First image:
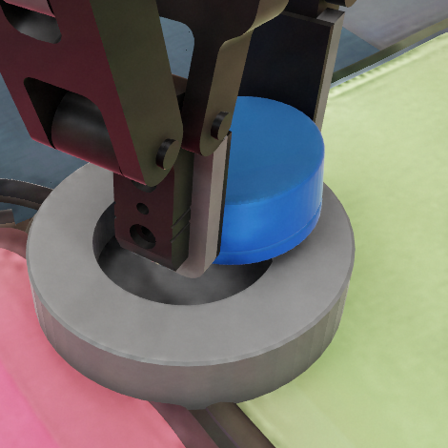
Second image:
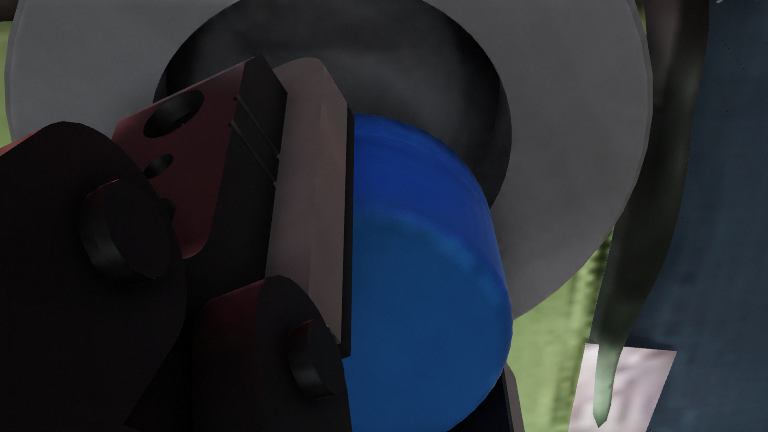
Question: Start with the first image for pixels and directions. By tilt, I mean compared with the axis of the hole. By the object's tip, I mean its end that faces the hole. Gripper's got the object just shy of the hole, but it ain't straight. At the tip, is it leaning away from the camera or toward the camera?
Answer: Toward

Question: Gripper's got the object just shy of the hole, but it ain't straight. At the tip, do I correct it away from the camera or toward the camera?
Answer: Away

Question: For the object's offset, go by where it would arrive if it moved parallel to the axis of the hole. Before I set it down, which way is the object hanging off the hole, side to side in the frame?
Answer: Right

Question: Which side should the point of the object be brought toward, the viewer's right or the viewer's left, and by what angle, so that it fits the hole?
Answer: The viewer's left, 2°

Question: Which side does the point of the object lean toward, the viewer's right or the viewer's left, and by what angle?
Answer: The viewer's right, 2°

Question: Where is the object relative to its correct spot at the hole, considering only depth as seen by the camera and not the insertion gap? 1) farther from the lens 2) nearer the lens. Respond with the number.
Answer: 1

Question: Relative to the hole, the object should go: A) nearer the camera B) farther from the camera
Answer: A

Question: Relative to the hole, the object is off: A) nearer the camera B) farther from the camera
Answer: B
